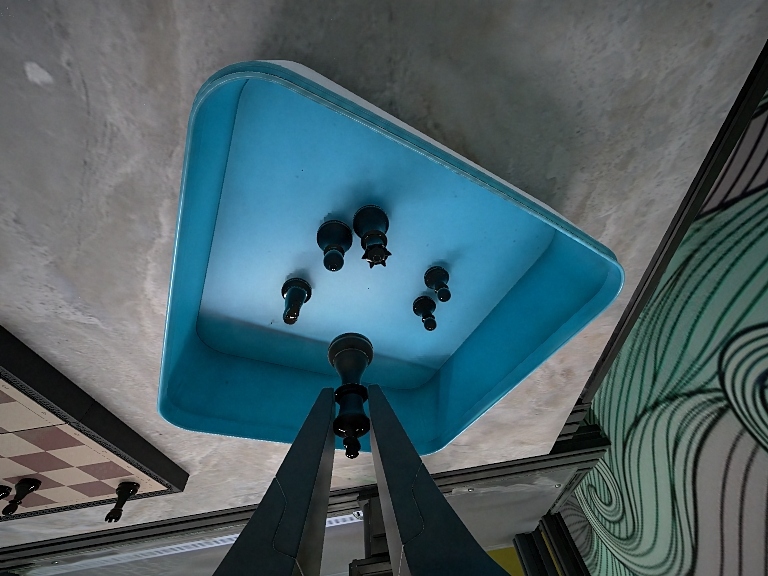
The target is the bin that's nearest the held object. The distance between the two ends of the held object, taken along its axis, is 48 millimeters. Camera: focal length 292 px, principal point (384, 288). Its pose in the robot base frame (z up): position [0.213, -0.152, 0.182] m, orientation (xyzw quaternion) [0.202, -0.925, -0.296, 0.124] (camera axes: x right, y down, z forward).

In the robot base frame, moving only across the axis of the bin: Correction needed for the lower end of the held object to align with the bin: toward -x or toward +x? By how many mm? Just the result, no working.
-x, 16 mm
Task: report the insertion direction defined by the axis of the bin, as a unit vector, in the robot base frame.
[0.00, 0.00, -1.00]
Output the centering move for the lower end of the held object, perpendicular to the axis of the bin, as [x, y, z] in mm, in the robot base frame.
[-16.4, 6.6, 0.0]
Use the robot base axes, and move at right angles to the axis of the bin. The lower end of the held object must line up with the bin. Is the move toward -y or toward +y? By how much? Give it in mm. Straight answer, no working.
+y, 7 mm
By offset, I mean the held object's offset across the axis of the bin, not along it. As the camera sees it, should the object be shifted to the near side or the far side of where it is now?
the far side
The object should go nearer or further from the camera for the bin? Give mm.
Further, 13 mm.
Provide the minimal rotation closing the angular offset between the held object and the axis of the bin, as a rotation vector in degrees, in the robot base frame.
[-4, -2, 0]
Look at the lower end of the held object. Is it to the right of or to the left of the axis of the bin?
Left
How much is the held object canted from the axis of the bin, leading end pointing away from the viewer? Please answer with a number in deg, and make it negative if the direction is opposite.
5
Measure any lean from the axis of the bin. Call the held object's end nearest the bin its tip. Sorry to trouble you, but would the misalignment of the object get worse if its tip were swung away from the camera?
Yes
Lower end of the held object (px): (350, 348)
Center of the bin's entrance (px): (376, 359)
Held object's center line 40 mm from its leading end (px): (351, 433)
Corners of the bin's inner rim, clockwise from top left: (201, 33), (644, 275), (430, 459), (155, 428)
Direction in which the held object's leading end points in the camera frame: [-0.10, -0.53, 0.84]
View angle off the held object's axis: 44°
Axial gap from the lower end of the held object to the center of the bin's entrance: 4 mm
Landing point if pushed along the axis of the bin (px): (350, 342)
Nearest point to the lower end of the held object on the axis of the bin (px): (377, 365)
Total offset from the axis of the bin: 18 mm
